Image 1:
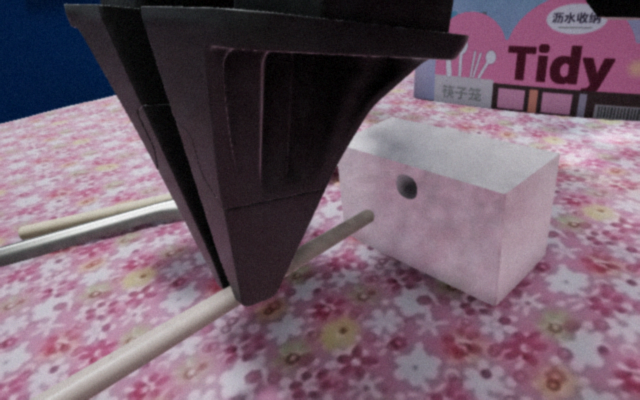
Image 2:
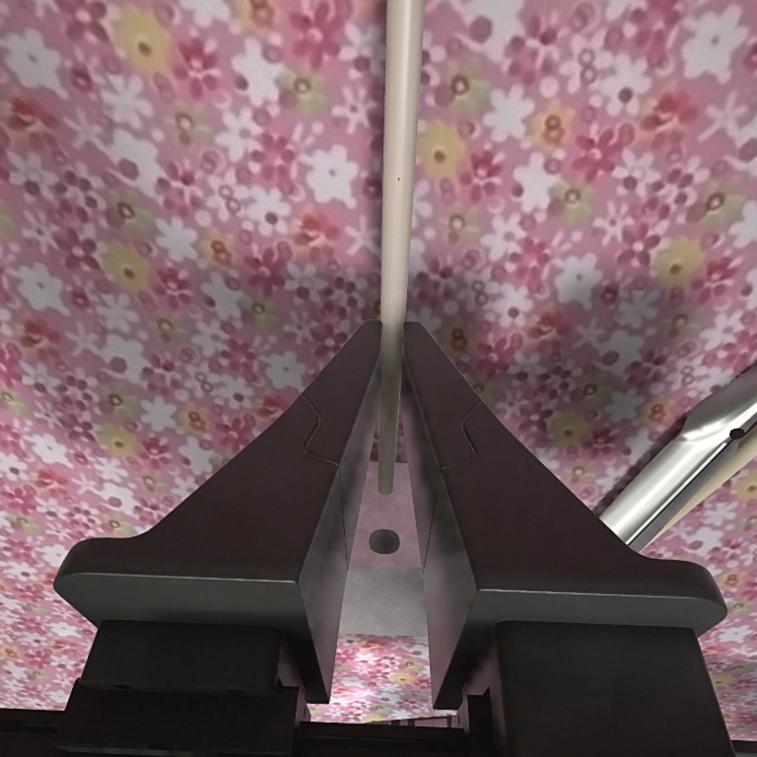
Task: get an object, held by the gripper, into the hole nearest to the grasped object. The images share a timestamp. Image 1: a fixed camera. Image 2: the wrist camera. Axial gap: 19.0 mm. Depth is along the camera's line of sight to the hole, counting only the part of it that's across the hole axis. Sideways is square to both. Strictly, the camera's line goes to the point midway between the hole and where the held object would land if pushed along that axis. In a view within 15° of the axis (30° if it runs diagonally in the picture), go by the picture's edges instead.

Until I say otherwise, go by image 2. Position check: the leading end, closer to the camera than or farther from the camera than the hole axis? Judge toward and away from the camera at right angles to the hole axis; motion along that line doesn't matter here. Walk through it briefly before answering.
Image 2: leading end at [385, 490], hole at [384, 541]
Image 1: leading end at [370, 214], hole at [406, 186]
Let g be the gap along the axis, d the offset away from image 2's camera, and s the offset to the right in image 2
s ≈ -0.2 mm
In image 2 it looks 13.7 mm out along the axis: 0.63 g + 0.78 d = 13.7
In image 1 it looks 1.8 mm across the axis (down is positive): 0.76 d - 0.65 s = 1.8
Solving: g = 19.0 mm, d = 2.2 mm
Answer: Farther
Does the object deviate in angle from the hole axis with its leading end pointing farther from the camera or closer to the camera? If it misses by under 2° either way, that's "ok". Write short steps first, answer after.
If it were straight, the object would be seen about 44° from end-on
It's seen about 44° from end-on
Its tail end leans 44 - 44 = 0°
Answer: ok
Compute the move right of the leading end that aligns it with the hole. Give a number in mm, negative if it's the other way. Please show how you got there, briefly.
Leading end at [385, 490], hole at [384, 541]
Gap along the axis ≈ 19.0 mm
Pushed straight in, it lands at [383, 535]
Its miss has a component of 0.8 px left
Scale that way ≈ 3.37 px/mm
Offset = 0.8 / 3.37 = 0.2 mm
Answer: 0.2
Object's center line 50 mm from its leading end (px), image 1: [243, 290]
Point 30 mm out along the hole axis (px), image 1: [345, 222]
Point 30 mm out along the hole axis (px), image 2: [387, 466]
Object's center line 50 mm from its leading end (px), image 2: [392, 334]
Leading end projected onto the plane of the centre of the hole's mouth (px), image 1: [407, 192]
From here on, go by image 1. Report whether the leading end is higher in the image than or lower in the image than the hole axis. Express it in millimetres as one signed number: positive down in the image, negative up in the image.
1.8
